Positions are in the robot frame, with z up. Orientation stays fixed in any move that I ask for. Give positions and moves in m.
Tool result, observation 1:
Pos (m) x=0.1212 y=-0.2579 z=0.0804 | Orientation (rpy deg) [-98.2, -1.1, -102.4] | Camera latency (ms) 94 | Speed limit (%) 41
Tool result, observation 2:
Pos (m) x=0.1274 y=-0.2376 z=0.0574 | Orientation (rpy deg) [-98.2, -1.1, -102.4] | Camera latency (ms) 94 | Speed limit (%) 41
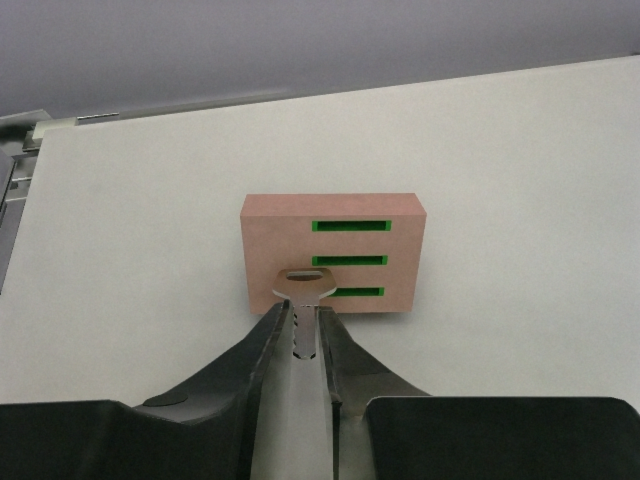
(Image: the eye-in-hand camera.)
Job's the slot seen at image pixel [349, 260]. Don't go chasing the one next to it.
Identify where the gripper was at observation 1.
x=0.1212 y=-0.2579 z=0.0804
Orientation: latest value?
[-98.2, -1.1, -102.4]
